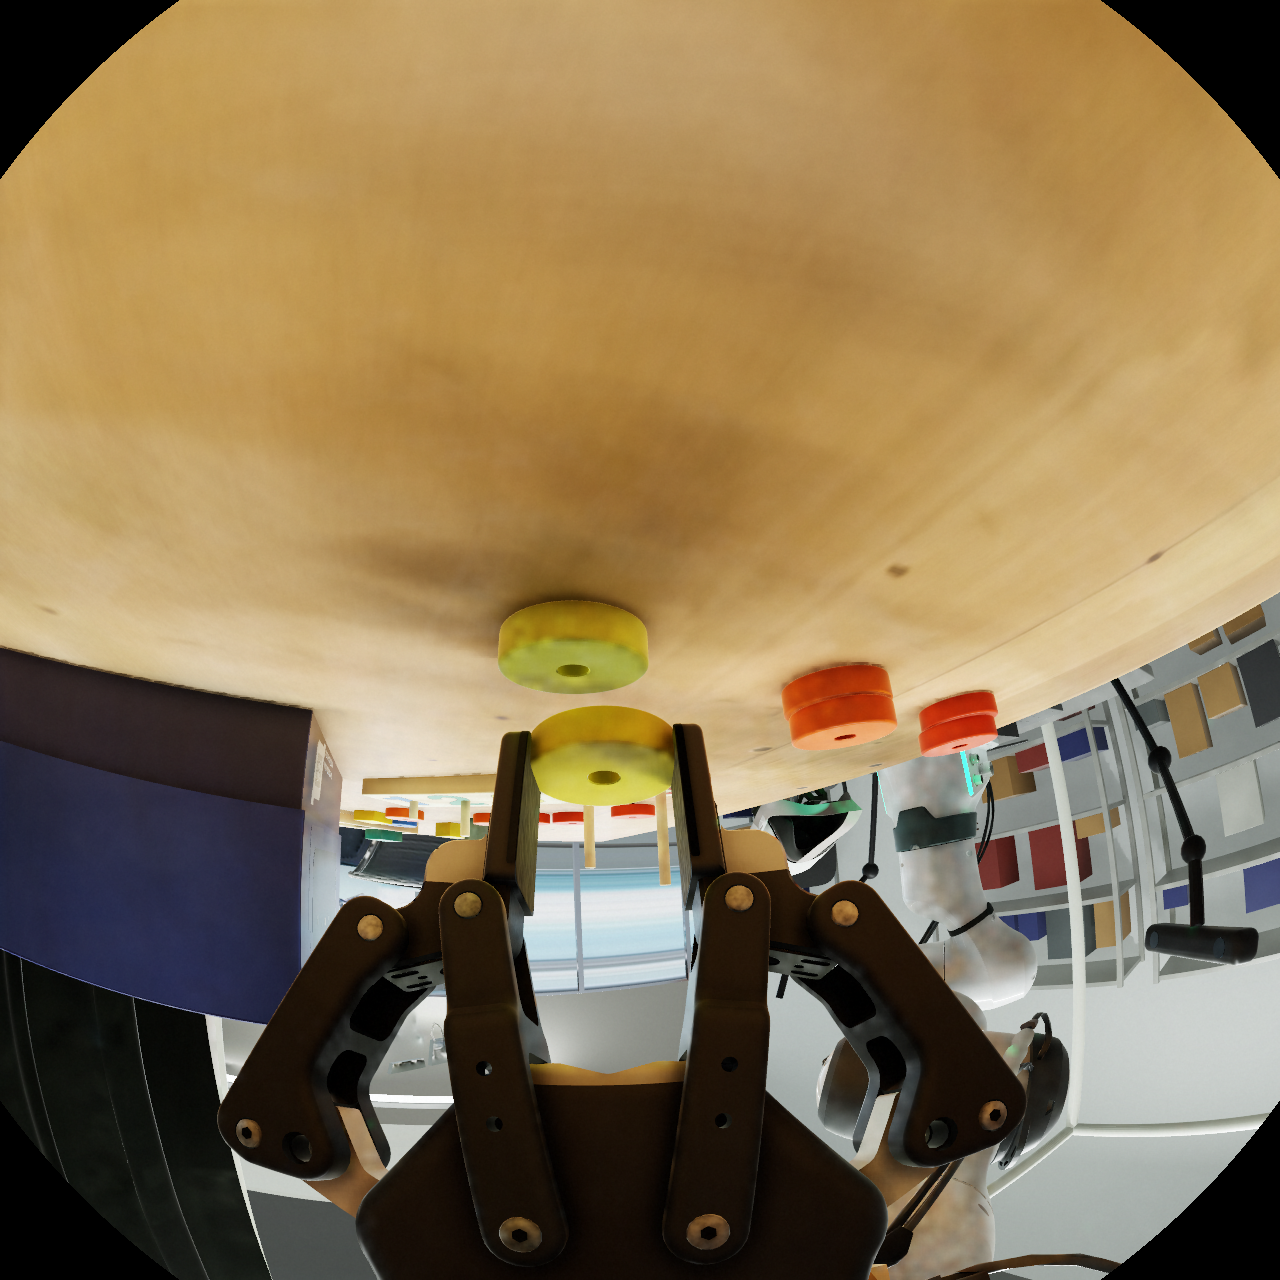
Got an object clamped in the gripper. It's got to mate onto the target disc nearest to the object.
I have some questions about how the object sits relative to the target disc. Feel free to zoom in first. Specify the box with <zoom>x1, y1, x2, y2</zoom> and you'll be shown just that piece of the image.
<zoom>440, 510, 740, 810</zoom>
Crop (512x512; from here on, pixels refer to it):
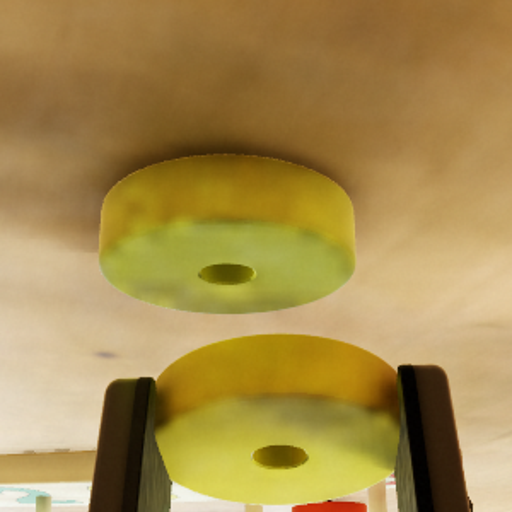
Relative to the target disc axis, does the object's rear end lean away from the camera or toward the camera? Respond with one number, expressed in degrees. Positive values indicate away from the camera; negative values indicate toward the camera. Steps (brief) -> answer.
If it were straight, the object would be seen about 76° from end-on
It's seen about 61° from end-on
Its rear end leans 76 - 61 = 15° toward the camera, so its leading end points away from the camera
Answer: -15
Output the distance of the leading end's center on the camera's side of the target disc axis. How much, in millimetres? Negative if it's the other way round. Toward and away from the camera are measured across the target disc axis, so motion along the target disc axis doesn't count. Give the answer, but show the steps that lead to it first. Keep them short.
Leading end at (278, 399), target disc at (227, 274)
Gap along the axis ≈ 15.2 mm
Pushed straight on, it lands at (276, 300)
Its miss has a component of 26.0 px away from the camera
Scale that way ≈ 2.46 px/mm
Offset = 26.0 / 2.46 = 10.6 mm
Answer: -10.6
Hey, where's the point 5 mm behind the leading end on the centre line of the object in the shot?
(278, 430)
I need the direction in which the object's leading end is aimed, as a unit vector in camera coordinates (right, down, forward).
[-0.06, -0.77, 0.64]
